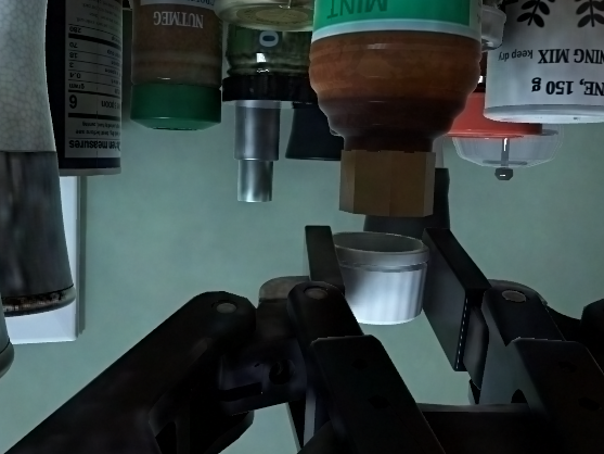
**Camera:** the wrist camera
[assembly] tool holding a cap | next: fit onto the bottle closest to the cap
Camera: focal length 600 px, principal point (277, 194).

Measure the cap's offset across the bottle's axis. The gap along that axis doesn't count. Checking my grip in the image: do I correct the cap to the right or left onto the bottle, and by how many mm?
Right, 2.5 mm
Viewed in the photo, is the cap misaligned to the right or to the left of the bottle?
Left
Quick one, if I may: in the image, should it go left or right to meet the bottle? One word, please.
right
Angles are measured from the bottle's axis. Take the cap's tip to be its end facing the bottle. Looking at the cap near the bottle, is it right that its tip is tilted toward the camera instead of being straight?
Yes
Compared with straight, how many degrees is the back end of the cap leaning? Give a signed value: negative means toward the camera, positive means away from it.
+3°
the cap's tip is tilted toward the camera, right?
yes
